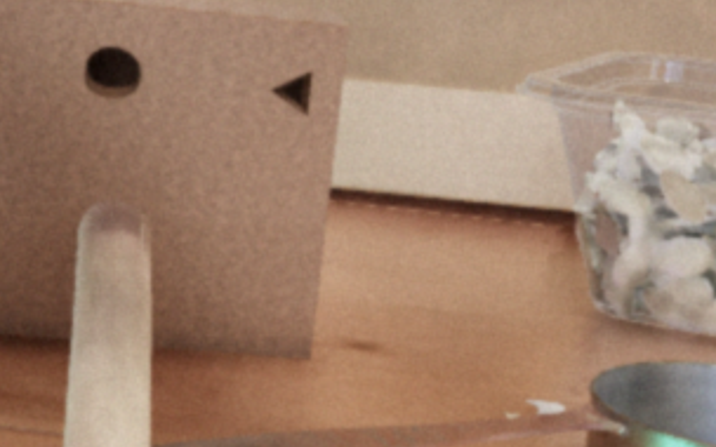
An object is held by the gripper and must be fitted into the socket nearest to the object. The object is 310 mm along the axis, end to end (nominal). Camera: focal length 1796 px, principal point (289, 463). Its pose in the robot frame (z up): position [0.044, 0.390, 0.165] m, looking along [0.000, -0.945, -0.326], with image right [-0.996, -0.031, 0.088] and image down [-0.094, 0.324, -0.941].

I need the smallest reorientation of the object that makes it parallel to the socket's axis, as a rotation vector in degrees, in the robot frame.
[17, 2, -1]

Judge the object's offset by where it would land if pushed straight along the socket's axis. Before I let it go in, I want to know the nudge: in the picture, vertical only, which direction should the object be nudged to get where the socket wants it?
Up

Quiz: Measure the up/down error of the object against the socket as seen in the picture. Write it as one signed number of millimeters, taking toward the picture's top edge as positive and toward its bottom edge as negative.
-4.6 mm

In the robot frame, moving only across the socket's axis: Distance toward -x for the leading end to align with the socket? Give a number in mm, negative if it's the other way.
-3.1

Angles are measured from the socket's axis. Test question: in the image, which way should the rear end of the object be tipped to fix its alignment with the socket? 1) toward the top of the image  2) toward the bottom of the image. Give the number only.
1

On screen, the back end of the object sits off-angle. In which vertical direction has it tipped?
Down

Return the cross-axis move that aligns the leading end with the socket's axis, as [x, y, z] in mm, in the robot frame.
[3.1, 0.3, 4.4]
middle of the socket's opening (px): (112, 74)
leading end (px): (114, 224)
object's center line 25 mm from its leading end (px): (112, 302)
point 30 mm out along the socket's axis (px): (110, 91)
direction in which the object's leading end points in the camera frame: [-0.06, -0.59, 0.81]
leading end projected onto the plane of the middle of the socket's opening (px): (124, 93)
